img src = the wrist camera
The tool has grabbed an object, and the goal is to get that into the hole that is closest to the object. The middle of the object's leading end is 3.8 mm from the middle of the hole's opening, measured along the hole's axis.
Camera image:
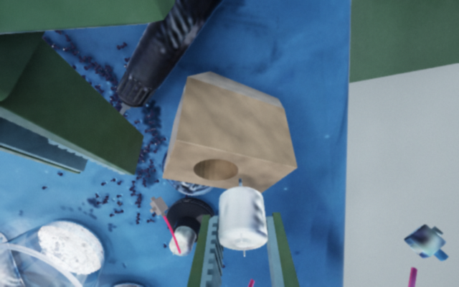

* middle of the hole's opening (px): [216, 170]
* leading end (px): [240, 179]
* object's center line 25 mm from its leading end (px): [241, 219]
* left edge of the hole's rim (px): [193, 170]
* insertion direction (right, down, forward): [0.00, -0.81, 0.59]
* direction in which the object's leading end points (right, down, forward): [0.01, -0.69, 0.73]
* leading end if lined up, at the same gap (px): [215, 176]
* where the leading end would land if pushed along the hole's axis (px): [240, 173]

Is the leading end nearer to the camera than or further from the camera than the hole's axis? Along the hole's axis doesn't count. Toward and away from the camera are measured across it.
further

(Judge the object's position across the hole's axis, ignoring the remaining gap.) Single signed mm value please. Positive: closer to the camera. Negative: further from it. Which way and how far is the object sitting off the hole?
-4

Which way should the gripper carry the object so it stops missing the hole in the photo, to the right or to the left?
It should carry it to the left.

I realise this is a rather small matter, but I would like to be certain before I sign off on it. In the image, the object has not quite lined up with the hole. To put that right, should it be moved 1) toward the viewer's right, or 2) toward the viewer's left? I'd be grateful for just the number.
2

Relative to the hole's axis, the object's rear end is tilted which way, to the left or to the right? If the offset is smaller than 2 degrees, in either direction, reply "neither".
neither

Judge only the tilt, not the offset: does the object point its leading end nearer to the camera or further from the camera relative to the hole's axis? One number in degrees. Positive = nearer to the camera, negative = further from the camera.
-11
